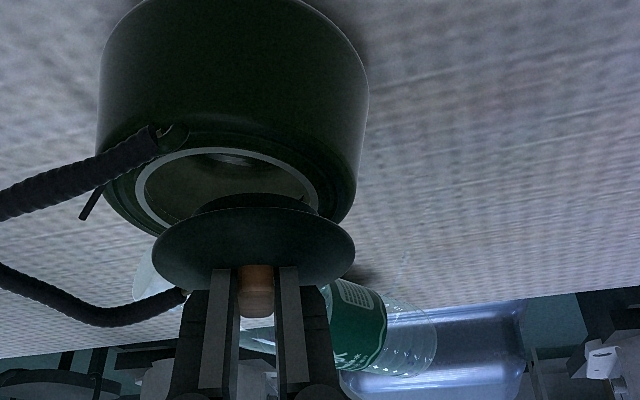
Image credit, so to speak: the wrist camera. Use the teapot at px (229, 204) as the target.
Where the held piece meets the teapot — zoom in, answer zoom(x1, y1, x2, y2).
zoom(120, 30, 490, 400)
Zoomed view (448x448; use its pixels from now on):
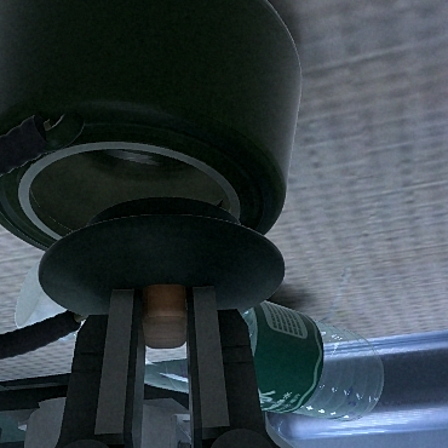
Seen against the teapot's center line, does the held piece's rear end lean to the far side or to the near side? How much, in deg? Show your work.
If it were straight, the held piece would be seen about 61° from end-on
It's seen about 62° from end-on
Its rear end leans 62 - 61 = 1° to the far side, so its leading end points to the near side
Answer: Far side, 1°
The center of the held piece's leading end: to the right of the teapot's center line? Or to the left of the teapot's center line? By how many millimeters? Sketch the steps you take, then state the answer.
Leading end at x=164, y=238, teapot at x=132, y=210
Gap along the axis ≈ 8.5 mm
Pushed straight in, it lands at x=166, y=211
Its miss has a component of 34.4 px right
Scale that way ≈ 3.7 px/mm
Offset = 34.4 / 3.7 = 9.3 mm
Answer: Right, 9.3 mm
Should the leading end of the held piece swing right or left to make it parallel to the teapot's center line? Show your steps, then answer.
Leading end at x=164, y=238
20 mm back along its center line: x=165, y=309
If it were straight, that would be at x=160, y=309
The difference has a component of 5.2 px right
At about 4.08 px/mm, that's 5.2 / 4.08 = 1.3 mm
Its rear end leans asin(1.3 / 20) = 4° that way, so its leading end points left
Answer: Right
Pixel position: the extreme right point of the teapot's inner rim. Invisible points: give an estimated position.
x=230, y=219
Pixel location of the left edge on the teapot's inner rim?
x=28, y=202
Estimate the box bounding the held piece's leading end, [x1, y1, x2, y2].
[83, 195, 243, 271]
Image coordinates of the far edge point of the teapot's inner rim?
x=130, y=256
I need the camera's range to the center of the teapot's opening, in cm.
15.8 cm
